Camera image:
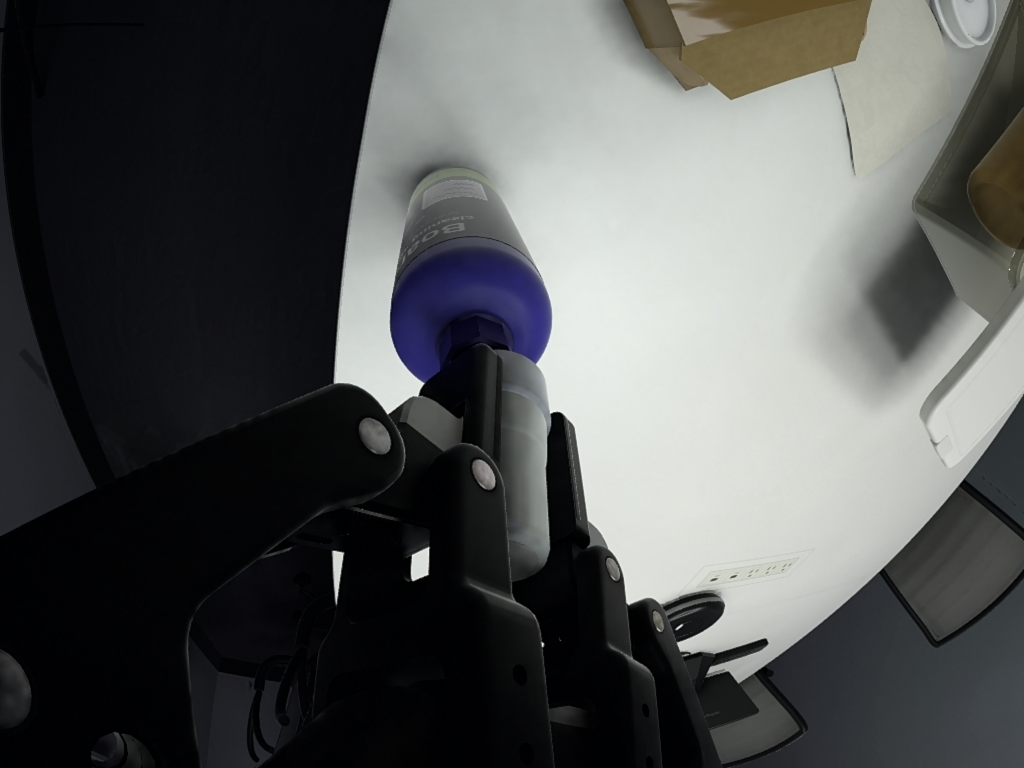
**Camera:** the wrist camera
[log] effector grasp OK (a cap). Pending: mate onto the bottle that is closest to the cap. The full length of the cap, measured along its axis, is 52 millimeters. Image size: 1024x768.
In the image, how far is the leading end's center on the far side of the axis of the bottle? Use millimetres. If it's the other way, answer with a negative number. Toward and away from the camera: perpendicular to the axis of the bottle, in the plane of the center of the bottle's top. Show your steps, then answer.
Leading end at (498, 389), bottle at (478, 369)
Gap along the axis ≈ 3.8 mm
Pushed straight on, it lands at (496, 380)
Its miss has a component of 14.7 px further from the camera
Scale that way ≈ 3.09 px/mm
Offset = 14.7 / 3.09 = 4.8 mm
Answer: 4.8

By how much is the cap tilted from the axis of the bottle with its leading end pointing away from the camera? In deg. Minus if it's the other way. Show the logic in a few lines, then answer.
If it were straight, the cap would be seen about 38° from end-on
It's seen about 37° from end-on
Its back end leans 38 - 37 = 1° nearer to the camera, so its leading end points further from the camera
Answer: 1

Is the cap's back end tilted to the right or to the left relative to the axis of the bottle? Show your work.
Leading end at (498, 389)
10 mm back along its center line: (497, 414)
If it were straight, that would be at (503, 414)
The difference has a component of 5.2 px to the left
At about 4.15 px/mm, that's 5.2 / 4.15 = 1.3 mm
Its back end leans asin(1.3 / 10) = 7° that way, so its leading end points to the right
Answer: left

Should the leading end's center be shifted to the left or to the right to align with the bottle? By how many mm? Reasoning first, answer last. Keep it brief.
Leading end at (498, 389), bottle at (478, 369)
Gap along the axis ≈ 3.8 mm
Pushed straight on, it lands at (496, 380)
Its miss has a component of 15.0 px to the right
Scale that way ≈ 3.83 px/mm
Offset = 15.0 / 3.83 = 3.9 mm
Answer: left, 3.9 mm

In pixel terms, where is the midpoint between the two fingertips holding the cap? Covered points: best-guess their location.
(500, 403)

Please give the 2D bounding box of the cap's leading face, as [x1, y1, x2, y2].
[449, 348, 546, 426]

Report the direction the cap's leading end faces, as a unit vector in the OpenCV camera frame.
[-0.02, -0.59, 0.80]

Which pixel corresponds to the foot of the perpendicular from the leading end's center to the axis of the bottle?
(480, 377)

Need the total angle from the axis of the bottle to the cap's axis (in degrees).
7°
